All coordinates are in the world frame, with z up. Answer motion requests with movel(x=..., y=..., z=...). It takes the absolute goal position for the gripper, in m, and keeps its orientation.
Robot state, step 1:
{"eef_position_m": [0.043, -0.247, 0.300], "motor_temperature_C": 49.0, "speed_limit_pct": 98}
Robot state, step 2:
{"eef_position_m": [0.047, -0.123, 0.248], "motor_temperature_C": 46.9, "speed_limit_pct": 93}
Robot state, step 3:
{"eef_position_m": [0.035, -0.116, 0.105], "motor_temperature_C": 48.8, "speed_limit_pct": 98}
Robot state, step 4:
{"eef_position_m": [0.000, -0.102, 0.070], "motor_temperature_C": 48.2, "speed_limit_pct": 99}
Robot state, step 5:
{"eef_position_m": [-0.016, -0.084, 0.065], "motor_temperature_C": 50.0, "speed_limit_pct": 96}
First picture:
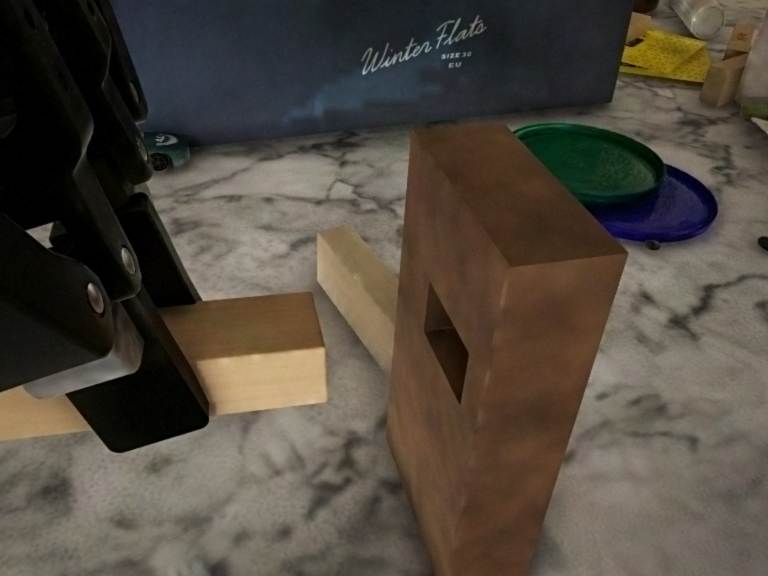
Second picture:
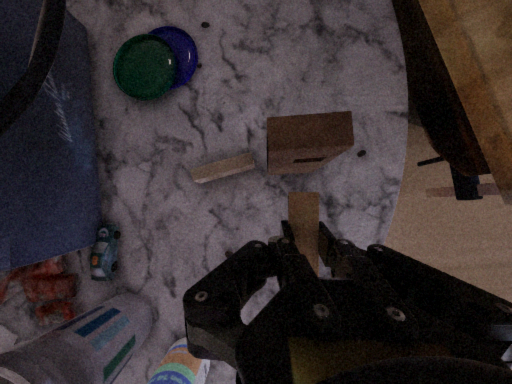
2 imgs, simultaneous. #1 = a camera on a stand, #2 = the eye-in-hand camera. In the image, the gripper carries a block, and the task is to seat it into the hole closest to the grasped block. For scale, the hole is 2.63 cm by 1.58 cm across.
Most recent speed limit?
96%
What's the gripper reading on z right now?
0.065
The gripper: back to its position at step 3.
movel(x=0.035, y=-0.116, z=0.105)
